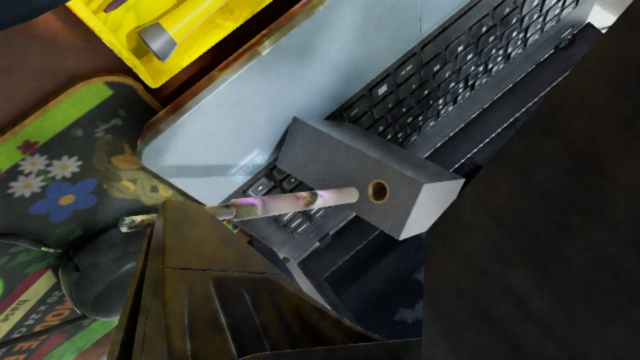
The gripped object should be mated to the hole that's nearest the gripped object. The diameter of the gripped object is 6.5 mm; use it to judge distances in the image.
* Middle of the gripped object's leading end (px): (353,194)
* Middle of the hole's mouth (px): (378,191)
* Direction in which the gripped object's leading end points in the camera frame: [0.55, -0.04, 0.83]
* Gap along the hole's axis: 12.1 mm
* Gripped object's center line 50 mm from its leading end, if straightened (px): (278,204)
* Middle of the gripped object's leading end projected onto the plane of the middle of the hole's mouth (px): (366,192)
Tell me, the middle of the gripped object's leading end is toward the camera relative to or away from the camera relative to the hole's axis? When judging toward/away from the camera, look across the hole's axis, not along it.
Away
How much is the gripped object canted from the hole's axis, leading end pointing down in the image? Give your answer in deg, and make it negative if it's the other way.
0
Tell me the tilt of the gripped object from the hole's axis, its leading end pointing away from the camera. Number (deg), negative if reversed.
+1
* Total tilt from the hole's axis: 1°
